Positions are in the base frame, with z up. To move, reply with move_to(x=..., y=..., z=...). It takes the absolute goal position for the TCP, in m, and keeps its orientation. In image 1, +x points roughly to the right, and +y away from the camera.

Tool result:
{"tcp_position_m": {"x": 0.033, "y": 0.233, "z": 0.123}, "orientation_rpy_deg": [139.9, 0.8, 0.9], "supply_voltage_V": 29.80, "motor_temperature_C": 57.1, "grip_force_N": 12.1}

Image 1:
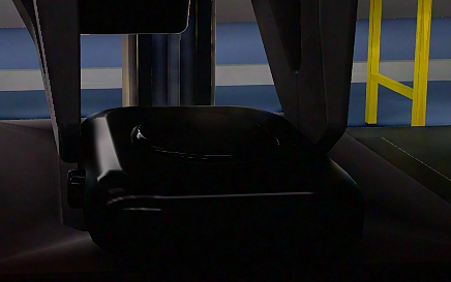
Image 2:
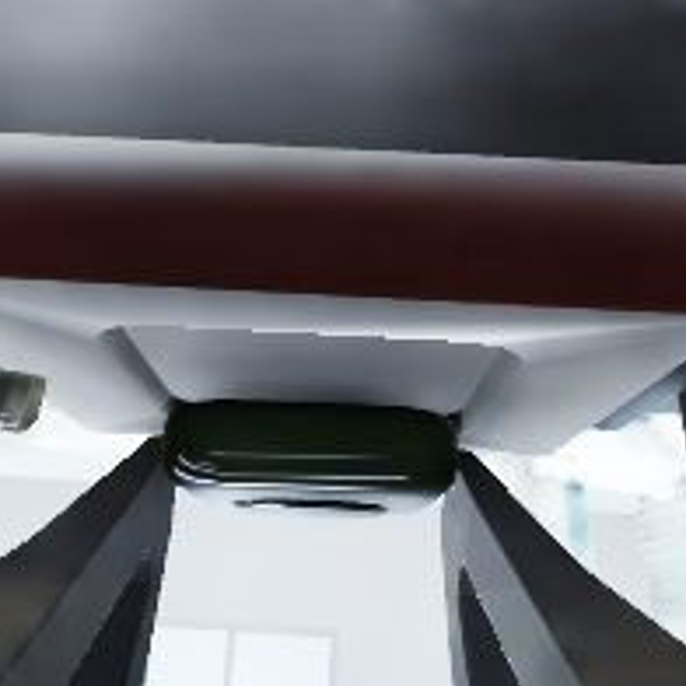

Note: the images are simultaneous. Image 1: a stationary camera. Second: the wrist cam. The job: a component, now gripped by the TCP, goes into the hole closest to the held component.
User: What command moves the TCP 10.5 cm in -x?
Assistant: move_to(x=-0.072, y=0.233, z=0.123)
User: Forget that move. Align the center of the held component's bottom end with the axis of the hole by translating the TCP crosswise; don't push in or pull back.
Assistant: move_to(x=0.032, y=0.250, z=0.123)
